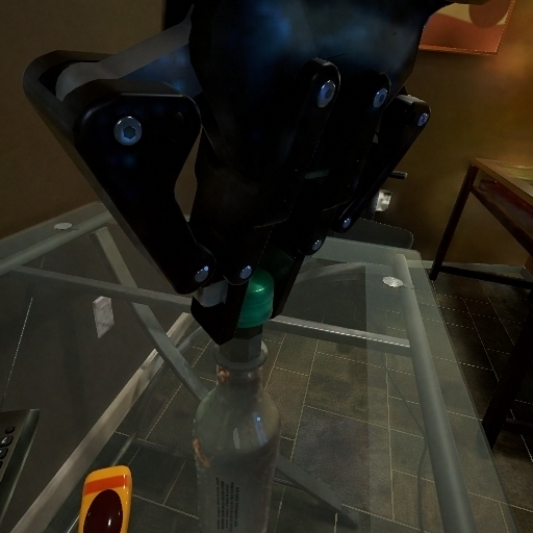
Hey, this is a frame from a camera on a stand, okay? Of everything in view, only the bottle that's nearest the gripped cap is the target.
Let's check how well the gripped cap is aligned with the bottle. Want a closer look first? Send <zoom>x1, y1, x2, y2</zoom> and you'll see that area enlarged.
<zoom>200, 260, 310, 370</zoom>
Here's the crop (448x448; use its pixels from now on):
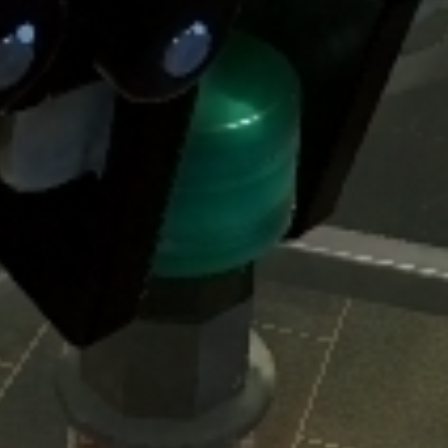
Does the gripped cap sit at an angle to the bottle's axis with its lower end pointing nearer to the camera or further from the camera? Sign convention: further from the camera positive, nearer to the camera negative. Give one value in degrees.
0
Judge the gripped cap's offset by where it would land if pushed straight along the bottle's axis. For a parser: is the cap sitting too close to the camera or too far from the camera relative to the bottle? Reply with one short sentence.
It is too close to the camera.
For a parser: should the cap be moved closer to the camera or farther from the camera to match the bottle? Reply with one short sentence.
It should be moved farther from the camera.
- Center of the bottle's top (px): [170, 268]
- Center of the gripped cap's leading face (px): [176, 205]
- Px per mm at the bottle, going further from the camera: 5.4
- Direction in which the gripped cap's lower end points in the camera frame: [-0.07, 0.88, 0.46]
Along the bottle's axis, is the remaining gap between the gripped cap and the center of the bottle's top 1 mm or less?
No
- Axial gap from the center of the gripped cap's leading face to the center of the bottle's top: 9.7 mm
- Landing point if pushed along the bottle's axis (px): [172, 277]
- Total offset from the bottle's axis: 1.7 mm
